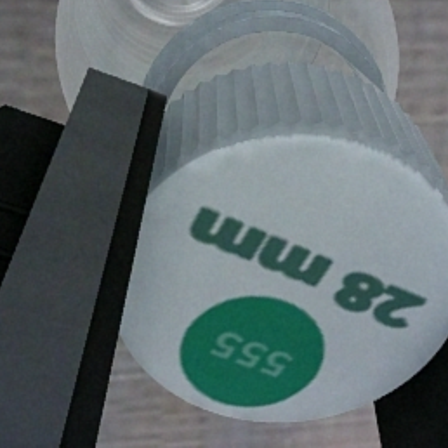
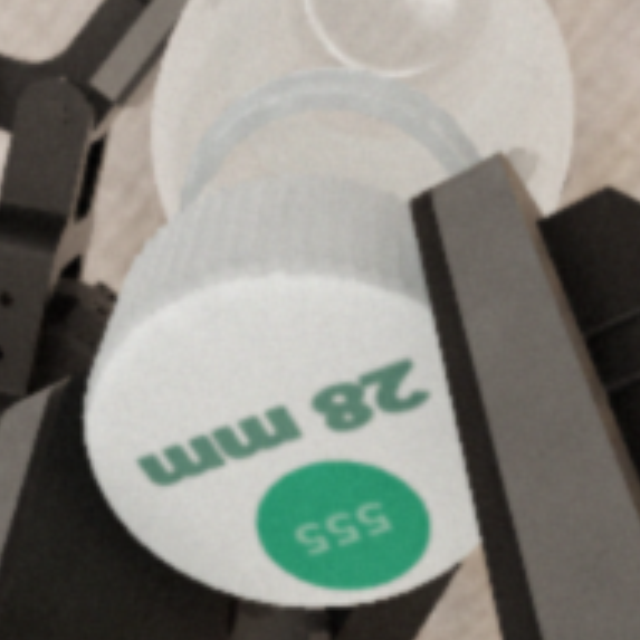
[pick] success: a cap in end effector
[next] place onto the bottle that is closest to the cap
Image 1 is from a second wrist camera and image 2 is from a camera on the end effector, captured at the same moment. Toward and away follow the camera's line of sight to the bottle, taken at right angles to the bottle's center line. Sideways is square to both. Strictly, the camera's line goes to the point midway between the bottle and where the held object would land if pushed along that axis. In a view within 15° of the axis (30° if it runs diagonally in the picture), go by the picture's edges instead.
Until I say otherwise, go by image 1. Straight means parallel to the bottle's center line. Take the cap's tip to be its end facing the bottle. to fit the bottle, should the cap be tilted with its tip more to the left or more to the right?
left
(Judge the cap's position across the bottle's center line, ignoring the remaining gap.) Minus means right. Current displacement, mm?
2.3 mm
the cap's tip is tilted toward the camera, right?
yes
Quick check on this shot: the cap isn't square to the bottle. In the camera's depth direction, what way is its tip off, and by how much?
Toward the camera, 5°
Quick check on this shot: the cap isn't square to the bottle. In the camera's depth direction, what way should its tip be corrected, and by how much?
Away from the camera, 5°
